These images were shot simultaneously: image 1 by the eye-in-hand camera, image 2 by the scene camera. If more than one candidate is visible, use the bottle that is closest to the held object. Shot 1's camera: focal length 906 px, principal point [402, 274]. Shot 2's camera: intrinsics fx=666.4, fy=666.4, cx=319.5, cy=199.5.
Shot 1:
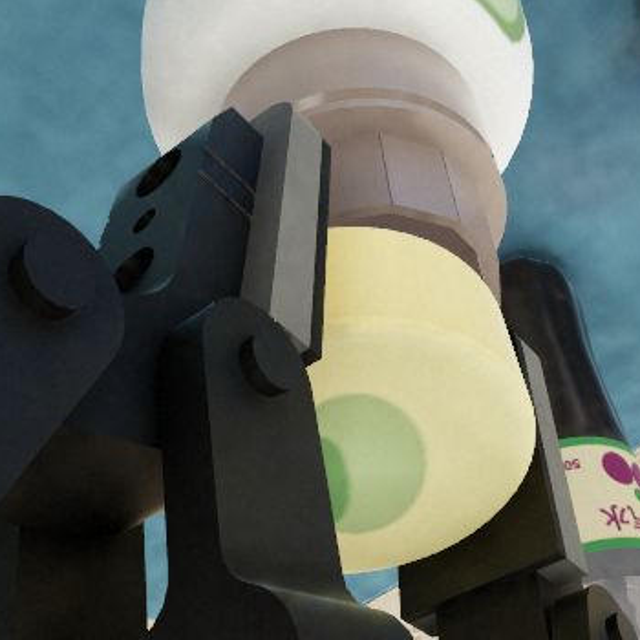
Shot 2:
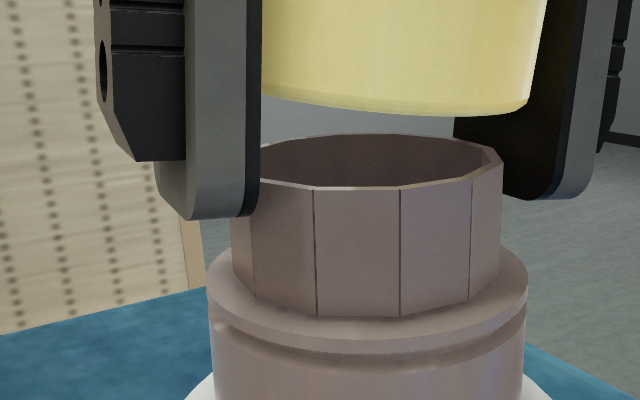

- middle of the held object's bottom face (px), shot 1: [343, 356]
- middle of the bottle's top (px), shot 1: [372, 305]
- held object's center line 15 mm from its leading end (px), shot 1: [354, 447]
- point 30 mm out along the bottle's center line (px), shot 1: [402, 509]
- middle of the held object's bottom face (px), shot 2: [367, 88]
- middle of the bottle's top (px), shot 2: [363, 155]
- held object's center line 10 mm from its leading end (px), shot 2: [376, 8]
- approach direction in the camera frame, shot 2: [0.03, 0.96, 0.27]
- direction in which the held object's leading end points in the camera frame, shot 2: [-0.09, 0.95, 0.30]
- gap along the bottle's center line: 8.0 mm
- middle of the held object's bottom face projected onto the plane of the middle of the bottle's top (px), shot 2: [368, 148]
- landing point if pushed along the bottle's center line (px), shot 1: [338, 308]

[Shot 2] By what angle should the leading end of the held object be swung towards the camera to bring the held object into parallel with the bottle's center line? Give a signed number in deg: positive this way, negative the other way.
1

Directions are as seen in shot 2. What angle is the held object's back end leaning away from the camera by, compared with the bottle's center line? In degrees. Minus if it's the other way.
-1

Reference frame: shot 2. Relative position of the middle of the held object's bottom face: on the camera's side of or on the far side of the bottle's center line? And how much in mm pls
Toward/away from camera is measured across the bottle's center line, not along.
far side, 4.4 mm

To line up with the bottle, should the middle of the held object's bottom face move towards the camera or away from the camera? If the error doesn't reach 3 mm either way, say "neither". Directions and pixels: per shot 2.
towards

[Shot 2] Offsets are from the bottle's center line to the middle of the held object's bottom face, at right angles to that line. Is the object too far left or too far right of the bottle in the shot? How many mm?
Right, 0.7 mm

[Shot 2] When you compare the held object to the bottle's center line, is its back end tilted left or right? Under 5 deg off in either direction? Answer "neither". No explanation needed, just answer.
right

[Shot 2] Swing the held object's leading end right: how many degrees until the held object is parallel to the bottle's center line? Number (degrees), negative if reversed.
7
